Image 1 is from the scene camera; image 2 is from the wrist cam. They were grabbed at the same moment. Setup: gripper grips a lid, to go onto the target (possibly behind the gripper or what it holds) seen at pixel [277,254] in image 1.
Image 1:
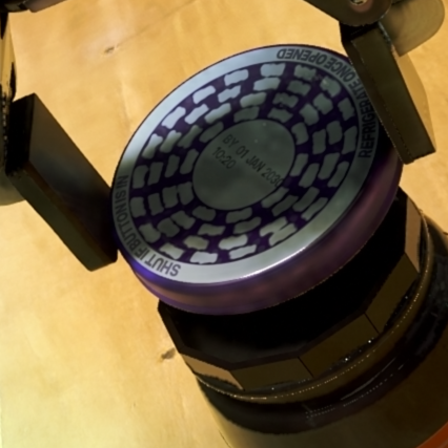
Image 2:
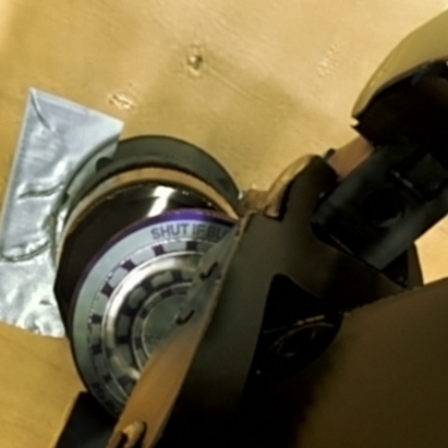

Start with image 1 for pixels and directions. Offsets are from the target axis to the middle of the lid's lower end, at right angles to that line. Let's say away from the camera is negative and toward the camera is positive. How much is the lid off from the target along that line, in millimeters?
-11.7 mm
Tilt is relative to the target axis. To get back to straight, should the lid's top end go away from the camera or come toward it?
Away
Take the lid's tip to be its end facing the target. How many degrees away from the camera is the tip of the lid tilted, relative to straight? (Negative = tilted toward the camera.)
8°
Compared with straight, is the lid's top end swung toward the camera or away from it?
The top end is swung toward the camera.
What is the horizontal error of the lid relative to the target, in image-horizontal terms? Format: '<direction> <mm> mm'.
right 5.4 mm
